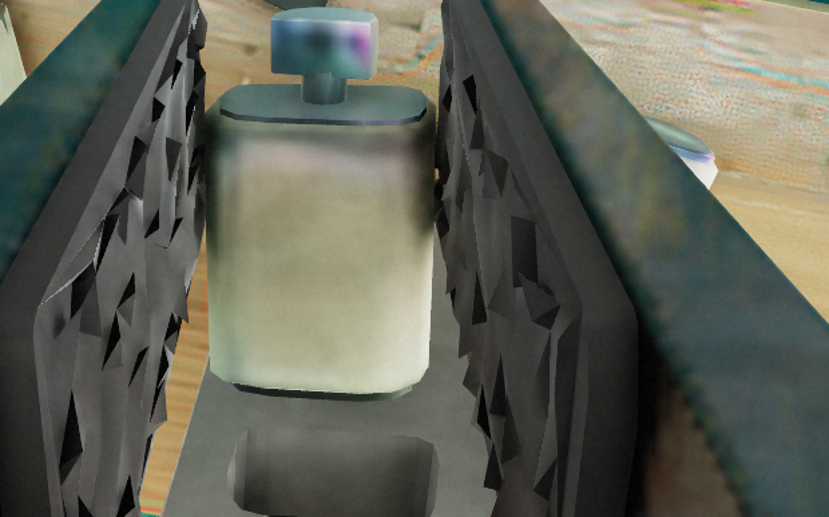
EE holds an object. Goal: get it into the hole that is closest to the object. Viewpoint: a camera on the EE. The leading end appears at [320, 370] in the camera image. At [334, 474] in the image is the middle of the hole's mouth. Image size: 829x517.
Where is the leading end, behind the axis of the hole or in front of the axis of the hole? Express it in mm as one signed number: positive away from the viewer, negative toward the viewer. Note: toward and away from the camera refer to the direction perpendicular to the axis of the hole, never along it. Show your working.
Leading end at [320, 370], hole at [334, 474]
Gap along the axis ≈ 15.0 mm
Pushed straight in, it lands at [310, 501]
Its miss has a component of 28.6 px toward the viewer
Scale that way ≈ 6.96 px/mm
Offset = 28.6 / 6.96 = 4.1 mm
Answer: -4.1
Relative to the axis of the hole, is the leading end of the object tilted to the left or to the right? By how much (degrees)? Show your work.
Leading end at [320, 370]
30 mm back along its center line: [322, 57]
If it were straight, that would be at [343, 65]
The difference has a component of 22.0 px to the left
At about 11.83 px/mm, that's 22.0 / 11.83 = 1.9 mm
Its rear end leans asin(1.9 / 30) = 4° that way, so its leading end points to the right
Answer: 4 degrees right
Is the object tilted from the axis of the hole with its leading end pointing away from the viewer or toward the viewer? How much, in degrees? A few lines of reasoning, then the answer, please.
If it were straight, the object would be seen about 55° from end-on
It's seen about 60° from end-on
Its rear end leans 60 - 55 = 5° away from the viewer, so its leading end points toward the viewer
Answer: 5 degrees toward
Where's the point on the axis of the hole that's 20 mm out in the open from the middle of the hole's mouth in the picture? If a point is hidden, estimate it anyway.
[349, 302]
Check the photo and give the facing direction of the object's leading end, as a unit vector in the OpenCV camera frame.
[-0.01, 0.97, 0.26]
